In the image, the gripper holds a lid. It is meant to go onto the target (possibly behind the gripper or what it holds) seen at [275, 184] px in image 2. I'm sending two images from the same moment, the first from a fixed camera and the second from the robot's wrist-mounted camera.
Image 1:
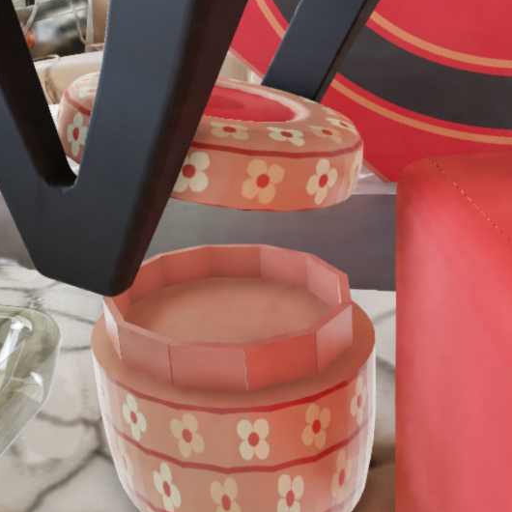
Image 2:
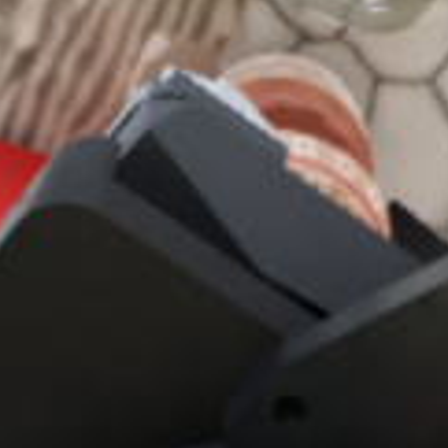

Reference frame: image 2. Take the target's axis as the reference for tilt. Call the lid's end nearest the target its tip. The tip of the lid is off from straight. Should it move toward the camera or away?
away
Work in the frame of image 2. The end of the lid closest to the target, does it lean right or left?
It leans right.
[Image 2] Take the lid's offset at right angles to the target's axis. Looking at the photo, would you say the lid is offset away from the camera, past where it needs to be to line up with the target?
No
